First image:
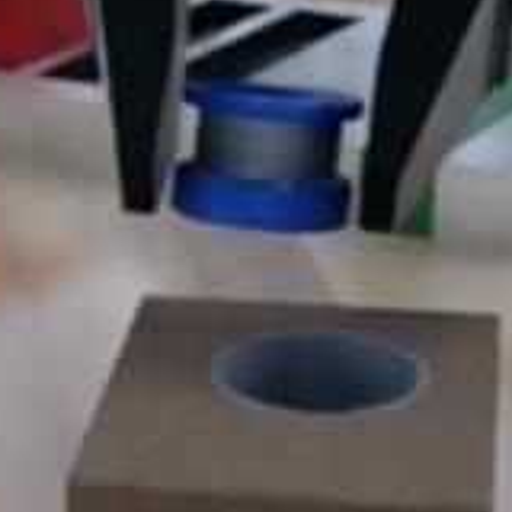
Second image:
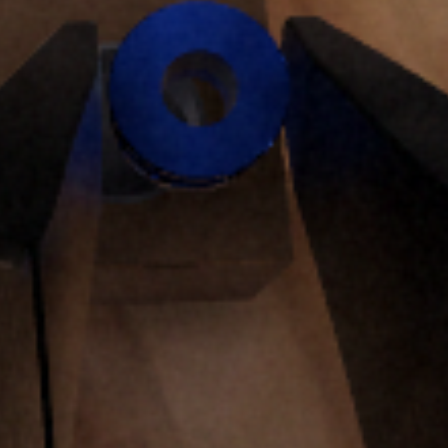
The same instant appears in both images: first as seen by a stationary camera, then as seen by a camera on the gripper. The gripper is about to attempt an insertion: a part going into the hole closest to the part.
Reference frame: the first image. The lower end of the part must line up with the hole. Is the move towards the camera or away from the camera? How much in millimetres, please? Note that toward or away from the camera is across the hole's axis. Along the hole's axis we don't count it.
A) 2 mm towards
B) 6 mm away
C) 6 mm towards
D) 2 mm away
C

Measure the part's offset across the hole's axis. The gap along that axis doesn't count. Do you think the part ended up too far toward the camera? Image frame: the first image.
No

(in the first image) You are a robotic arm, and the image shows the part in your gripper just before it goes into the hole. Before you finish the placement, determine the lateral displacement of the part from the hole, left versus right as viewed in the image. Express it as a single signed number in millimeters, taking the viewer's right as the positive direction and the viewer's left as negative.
-7 mm

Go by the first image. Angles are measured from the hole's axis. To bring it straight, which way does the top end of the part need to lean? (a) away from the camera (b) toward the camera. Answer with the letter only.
b

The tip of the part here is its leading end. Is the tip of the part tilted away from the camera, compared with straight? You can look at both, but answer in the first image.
No

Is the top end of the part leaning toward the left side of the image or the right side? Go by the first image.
Right side

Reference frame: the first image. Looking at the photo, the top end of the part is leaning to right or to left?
right
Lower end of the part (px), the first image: (258, 216)
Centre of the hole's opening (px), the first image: (318, 371)
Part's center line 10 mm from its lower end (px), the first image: (269, 127)
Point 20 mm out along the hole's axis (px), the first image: (327, 202)
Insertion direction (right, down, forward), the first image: [0.03, 0.89, 0.45]
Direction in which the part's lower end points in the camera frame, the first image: [-0.08, 0.95, 0.29]
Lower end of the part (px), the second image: (191, 111)
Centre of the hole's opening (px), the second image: (119, 120)
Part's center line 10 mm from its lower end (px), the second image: (197, 95)
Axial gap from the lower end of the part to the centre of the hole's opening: 16 mm
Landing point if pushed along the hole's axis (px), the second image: (176, 153)
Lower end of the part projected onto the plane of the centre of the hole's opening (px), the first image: (253, 350)
